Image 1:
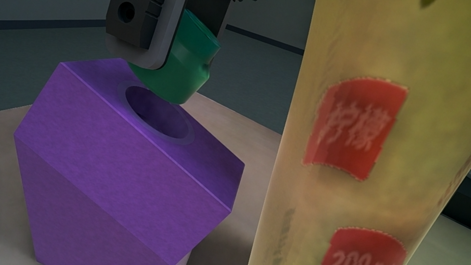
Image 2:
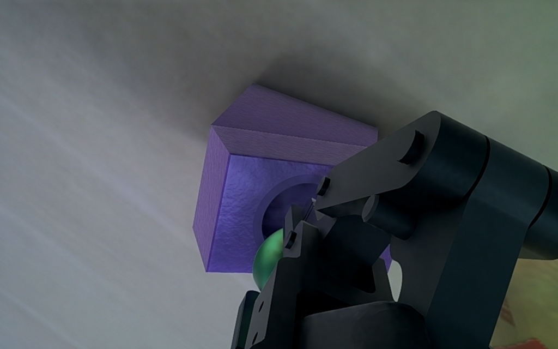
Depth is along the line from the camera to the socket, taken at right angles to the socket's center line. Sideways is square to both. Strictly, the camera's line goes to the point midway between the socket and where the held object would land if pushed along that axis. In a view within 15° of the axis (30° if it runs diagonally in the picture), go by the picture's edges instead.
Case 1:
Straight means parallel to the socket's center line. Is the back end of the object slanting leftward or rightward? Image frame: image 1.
It slants rightward.
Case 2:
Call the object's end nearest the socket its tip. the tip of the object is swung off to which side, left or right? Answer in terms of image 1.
left
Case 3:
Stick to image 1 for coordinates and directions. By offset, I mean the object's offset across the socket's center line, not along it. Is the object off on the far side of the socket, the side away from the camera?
No
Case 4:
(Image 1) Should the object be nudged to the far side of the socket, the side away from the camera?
Yes
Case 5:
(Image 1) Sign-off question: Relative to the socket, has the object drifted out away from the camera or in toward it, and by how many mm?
In toward the camera, 8 mm
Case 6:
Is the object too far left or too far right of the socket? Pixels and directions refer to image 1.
left
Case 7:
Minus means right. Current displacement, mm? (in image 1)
10 mm
